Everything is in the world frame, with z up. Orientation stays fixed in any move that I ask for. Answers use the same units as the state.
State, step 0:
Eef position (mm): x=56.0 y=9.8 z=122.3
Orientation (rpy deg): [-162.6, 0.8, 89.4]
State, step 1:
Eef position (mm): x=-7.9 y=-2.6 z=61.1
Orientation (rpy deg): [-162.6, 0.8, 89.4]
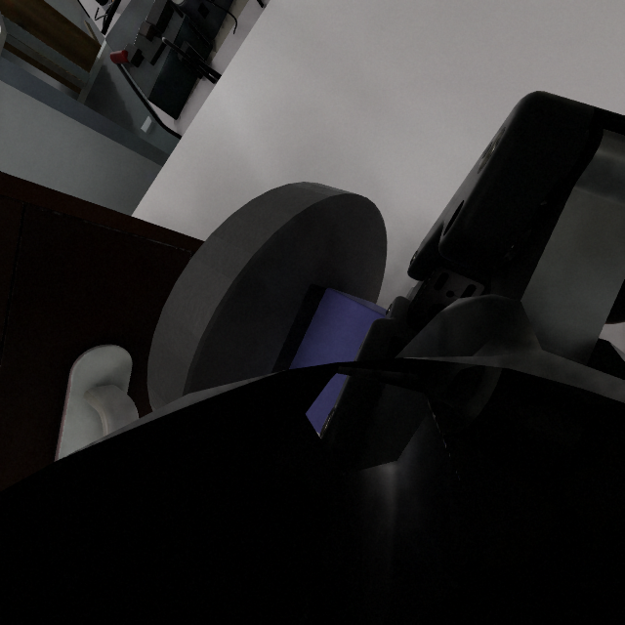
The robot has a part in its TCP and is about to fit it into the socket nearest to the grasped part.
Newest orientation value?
[-162.6, 0.8, 89.4]

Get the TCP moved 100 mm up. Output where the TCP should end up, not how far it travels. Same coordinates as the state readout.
x=-7.9 y=-2.6 z=161.1

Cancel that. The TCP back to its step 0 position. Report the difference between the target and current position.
x=63.9 y=12.4 z=61.2
